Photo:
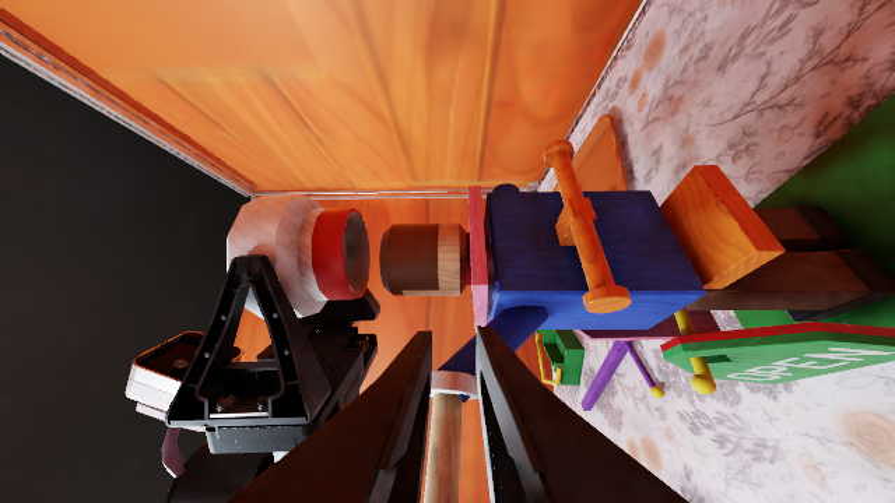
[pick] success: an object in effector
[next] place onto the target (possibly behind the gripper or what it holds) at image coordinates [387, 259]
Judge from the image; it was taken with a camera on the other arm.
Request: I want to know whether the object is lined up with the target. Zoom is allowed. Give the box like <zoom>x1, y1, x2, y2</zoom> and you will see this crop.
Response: <zoom>250, 150, 450, 350</zoom>
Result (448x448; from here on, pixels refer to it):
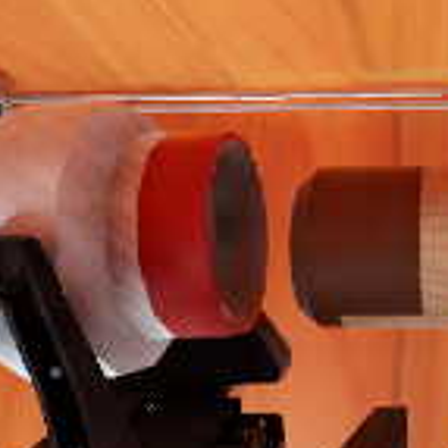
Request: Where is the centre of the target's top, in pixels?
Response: [307, 246]
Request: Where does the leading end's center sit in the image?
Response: [242, 232]
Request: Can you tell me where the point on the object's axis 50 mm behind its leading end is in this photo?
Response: [65, 241]
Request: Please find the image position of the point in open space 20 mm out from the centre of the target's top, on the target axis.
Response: [238, 247]
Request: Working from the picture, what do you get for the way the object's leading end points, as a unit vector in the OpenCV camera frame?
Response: [1.00, -0.05, 0.01]
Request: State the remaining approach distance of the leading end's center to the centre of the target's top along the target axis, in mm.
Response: 18.0 mm
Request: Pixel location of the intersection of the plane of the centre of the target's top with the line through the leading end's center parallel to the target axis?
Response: [305, 232]
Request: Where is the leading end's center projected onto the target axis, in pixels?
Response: [245, 247]
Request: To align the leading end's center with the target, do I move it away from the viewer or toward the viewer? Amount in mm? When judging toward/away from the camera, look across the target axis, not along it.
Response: Can't tell exactly from this view: somewhere between 8.0 mm toward and 8.0 mm away. A closer look or another angle would help.
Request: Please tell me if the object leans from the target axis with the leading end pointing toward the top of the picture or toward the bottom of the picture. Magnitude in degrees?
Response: up, 2°
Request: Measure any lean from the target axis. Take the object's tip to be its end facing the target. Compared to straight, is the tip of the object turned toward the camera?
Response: No
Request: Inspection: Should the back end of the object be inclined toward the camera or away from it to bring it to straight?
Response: The back end should be inclined 2° away from the camera.
